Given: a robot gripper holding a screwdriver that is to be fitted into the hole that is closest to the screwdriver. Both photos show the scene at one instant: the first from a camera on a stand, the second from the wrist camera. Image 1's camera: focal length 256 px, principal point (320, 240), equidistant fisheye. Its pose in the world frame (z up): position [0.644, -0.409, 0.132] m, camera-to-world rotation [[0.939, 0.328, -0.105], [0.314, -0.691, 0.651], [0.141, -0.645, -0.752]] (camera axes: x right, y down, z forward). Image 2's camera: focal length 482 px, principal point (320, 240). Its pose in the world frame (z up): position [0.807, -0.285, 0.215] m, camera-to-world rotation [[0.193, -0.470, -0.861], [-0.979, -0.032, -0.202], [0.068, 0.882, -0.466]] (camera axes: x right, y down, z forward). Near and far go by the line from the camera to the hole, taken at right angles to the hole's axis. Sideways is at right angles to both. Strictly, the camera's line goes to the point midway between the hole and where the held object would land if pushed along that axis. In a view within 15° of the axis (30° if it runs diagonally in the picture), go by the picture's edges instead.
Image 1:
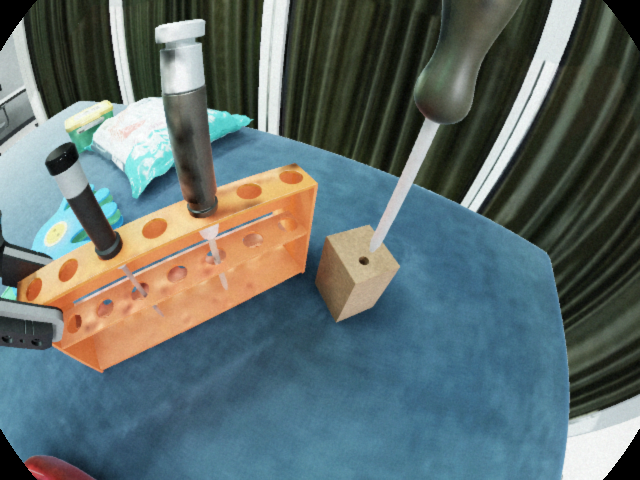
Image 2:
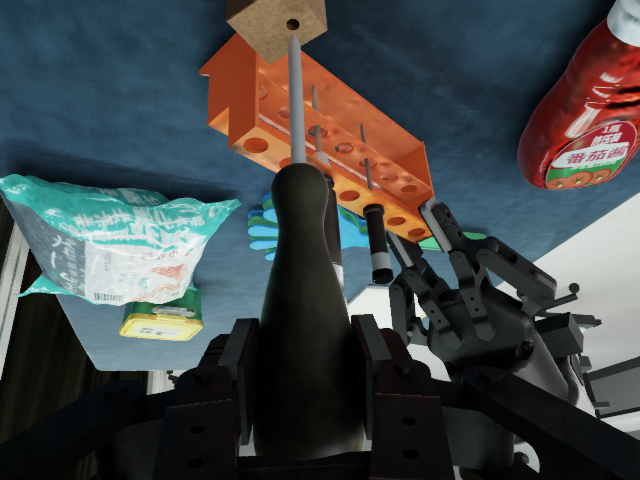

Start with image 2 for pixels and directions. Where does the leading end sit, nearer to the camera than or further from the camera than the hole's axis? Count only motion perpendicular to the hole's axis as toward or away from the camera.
Nearer
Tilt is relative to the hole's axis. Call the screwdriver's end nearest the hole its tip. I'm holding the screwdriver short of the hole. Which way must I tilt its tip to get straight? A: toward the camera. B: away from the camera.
A
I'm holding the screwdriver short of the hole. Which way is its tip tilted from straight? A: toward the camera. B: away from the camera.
B
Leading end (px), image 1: (371, 250)
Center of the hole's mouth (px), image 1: (363, 260)
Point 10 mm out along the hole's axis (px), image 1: (368, 250)
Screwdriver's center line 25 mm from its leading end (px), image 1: (388, 218)
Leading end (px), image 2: (293, 36)
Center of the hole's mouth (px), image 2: (292, 24)
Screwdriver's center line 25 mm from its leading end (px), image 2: (295, 74)
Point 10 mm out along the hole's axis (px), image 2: (293, 39)
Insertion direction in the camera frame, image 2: [-0.07, -0.88, 0.47]
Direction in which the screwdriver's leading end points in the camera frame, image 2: [-0.05, -0.87, 0.49]
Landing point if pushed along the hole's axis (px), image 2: (292, 21)
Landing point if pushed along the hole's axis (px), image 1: (366, 261)
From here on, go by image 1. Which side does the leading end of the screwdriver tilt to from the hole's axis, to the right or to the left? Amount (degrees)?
1 deg left
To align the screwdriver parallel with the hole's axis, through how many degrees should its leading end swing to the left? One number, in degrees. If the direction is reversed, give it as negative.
-1
